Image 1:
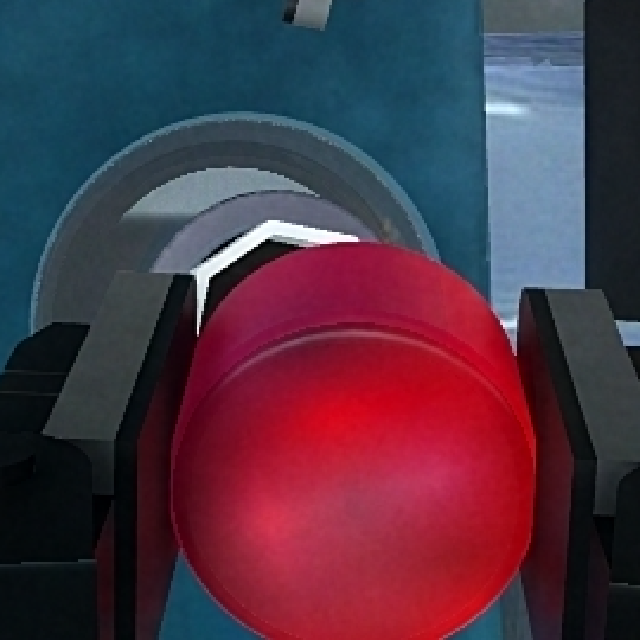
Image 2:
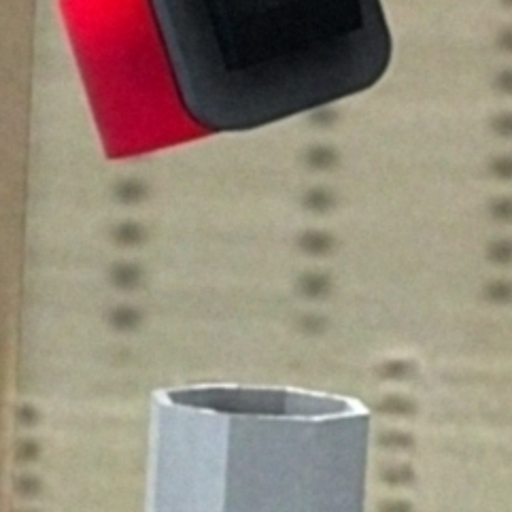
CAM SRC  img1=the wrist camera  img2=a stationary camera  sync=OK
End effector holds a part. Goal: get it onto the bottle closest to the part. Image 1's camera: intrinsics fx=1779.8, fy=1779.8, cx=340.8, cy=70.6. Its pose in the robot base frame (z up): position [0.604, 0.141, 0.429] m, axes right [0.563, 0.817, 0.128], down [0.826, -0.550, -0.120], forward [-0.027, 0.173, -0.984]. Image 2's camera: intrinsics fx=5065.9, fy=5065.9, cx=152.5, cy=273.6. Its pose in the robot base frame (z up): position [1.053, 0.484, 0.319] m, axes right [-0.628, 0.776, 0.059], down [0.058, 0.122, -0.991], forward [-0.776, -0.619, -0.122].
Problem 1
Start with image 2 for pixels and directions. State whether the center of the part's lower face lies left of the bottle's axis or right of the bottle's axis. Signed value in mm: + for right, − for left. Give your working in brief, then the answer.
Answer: Leading end at (238, 117), bottle at (260, 401)
Gap along the axis ≈ 31.2 mm
Pushed straight on, it lands at (220, 404)
Its miss has a component of 39.1 px left
Scale that way ≈ 9.23 px/mm
Offset = 39.1 / 9.23 = 4.2 mm
=> -4.2
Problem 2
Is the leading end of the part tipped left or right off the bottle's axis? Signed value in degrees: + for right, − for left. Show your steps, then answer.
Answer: Leading end at (238, 117)
10 mm back along its center line: (210, 28)
If it were straight, that would be at (244, 24)
The difference has a component of 33.2 px left
At about 9.34 px/mm, that's 33.2 / 9.34 = 3.6 mm
Its back end leans asin(3.6 / 10) = 21° that way, so its leading end points right
=> 21
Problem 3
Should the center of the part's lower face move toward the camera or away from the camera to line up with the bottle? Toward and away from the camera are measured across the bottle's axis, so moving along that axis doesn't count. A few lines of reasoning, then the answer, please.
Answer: Leading end at (238, 117), bottle at (260, 401)
Gap along the axis ≈ 31.2 mm
Pushed straight on, it lands at (220, 404)
Its miss has a component of 5.0 px toward the camera
Scale that way ≈ 1.35 px/mm
Offset = 5.0 / 1.35 = 3.7 mm
=> away
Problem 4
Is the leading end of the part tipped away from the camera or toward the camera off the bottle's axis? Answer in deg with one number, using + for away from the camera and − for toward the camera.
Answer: -1
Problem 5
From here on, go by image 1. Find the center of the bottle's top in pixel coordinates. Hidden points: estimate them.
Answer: (293, 333)
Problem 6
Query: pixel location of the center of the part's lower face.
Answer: (353, 401)
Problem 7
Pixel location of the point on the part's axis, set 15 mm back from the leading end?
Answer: (354, 474)
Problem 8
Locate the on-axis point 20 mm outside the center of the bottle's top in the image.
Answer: (315, 339)
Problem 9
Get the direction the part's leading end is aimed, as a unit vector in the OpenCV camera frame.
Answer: [0.01, -0.22, 0.98]
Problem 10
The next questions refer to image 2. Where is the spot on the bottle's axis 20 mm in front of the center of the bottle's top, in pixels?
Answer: (271, 219)
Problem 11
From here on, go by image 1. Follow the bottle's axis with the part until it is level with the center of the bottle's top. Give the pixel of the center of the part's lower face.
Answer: (314, 382)
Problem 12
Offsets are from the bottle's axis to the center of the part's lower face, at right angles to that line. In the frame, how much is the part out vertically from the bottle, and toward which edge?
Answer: 5.2 mm, toward the bottom edge
